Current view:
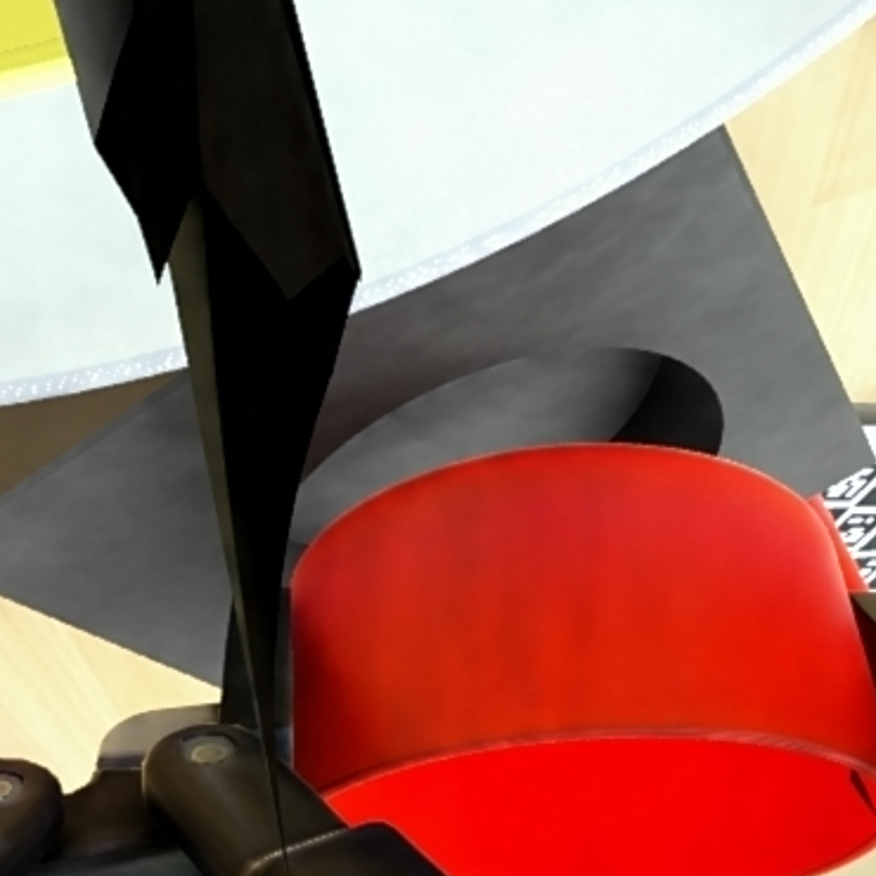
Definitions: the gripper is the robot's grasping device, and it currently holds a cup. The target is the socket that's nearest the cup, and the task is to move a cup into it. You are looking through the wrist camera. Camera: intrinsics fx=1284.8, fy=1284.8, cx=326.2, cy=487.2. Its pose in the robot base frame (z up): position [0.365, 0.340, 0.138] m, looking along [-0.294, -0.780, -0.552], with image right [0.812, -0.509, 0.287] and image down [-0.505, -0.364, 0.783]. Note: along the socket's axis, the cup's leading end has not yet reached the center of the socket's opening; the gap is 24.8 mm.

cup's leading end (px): [552, 580]
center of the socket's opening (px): [495, 516]
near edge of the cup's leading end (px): [496, 443]
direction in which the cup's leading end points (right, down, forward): [-0.01, -0.85, 0.53]
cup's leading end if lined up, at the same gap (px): [555, 649]
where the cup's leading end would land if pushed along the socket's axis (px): [486, 439]
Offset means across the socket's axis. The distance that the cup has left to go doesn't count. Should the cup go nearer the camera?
No
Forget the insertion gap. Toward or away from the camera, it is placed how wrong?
Too much toward the camera
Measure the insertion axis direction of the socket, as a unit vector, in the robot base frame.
[0.00, 0.00, -1.00]
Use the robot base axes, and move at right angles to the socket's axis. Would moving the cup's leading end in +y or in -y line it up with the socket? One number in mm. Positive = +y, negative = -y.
-20.4
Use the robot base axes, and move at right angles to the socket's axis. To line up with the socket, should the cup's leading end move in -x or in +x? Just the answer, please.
-x
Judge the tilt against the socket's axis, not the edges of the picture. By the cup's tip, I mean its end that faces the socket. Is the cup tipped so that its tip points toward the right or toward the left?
Its tip points toward the right.
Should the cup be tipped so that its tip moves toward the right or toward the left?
Its tip should move toward the left.
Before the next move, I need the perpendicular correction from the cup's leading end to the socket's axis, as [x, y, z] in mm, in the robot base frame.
[-8.2, -20.4, 0.0]
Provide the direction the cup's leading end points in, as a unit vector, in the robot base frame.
[0.27, -0.10, -0.96]
